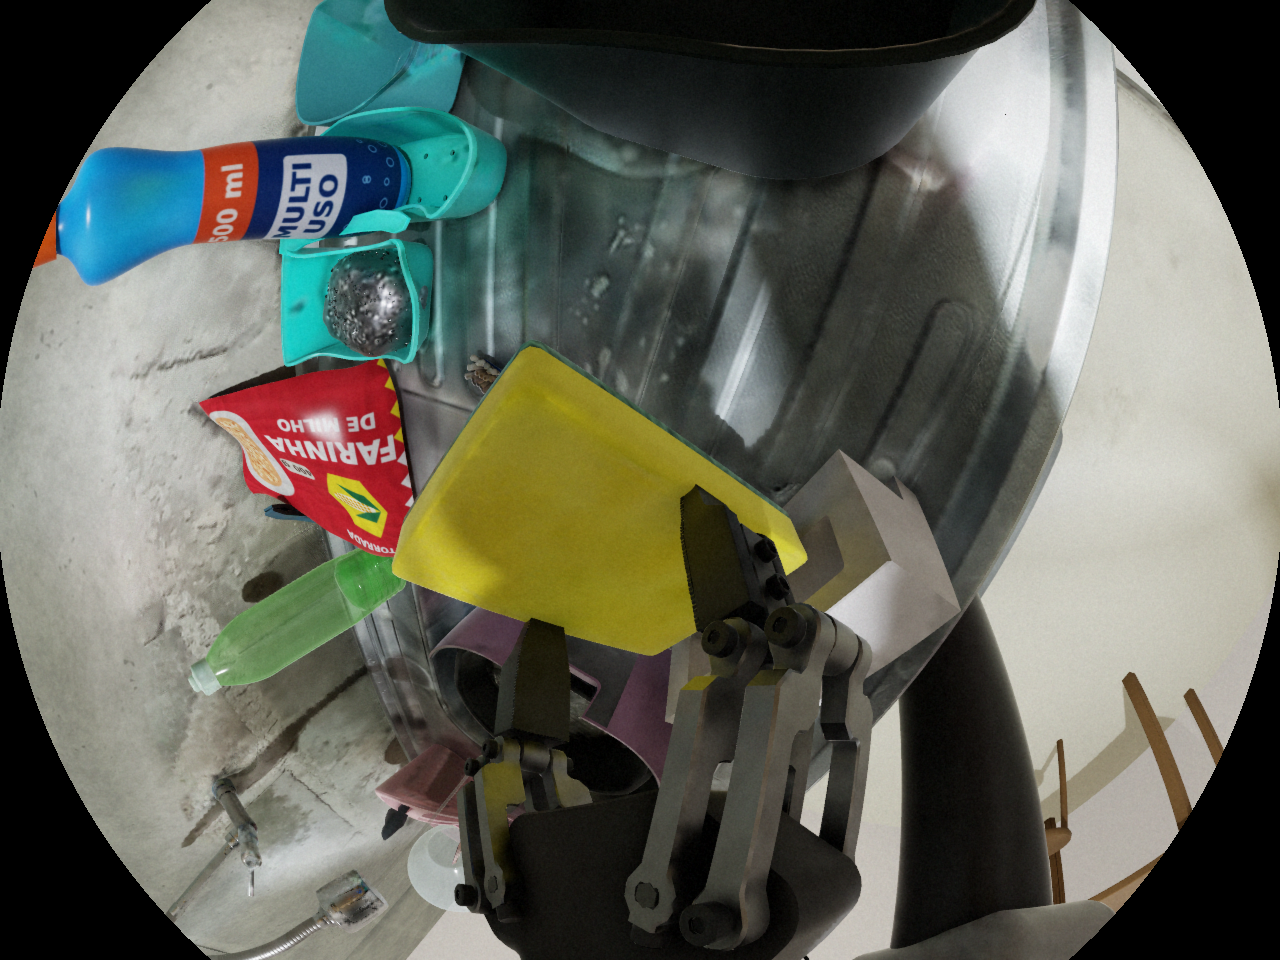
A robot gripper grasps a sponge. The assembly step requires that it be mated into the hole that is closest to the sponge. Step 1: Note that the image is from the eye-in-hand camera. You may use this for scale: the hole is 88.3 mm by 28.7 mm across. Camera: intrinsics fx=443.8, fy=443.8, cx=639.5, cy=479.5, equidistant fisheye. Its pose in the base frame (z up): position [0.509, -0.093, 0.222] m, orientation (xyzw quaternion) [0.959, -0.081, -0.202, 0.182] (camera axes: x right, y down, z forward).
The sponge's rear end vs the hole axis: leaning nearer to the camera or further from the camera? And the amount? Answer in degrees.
nearer, 21 degrees
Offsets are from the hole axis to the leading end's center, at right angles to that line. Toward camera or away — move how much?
13.6 mm toward the camera.
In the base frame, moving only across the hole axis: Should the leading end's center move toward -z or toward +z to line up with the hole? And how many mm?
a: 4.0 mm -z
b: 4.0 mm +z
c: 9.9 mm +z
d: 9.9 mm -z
c
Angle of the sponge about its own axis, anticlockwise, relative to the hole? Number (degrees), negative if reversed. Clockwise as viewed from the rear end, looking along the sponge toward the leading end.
1
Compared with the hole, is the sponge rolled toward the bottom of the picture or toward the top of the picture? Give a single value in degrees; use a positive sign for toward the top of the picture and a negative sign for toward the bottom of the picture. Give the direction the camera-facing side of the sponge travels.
1
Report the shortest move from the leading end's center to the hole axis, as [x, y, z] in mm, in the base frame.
[8.5, 3.8, 9.9]
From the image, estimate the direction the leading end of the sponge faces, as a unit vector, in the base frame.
[0.40, -0.72, -0.56]
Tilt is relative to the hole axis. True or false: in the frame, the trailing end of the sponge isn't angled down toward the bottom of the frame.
False
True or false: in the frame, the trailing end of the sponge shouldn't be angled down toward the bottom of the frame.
True
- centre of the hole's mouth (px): (754,609)
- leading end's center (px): (718,591)
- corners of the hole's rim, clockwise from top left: (690,635), (827,513), (845,567), (687,687)
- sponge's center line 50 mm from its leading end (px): (626,552)
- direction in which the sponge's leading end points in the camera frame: [0.73, 0.42, 0.54]
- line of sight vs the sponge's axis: 42 degrees
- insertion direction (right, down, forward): [0.85, 0.49, 0.19]
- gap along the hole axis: 10.9 mm
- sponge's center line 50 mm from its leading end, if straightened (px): (611,536)
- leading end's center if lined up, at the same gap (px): (732,598)
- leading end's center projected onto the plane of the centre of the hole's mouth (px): (738,601)
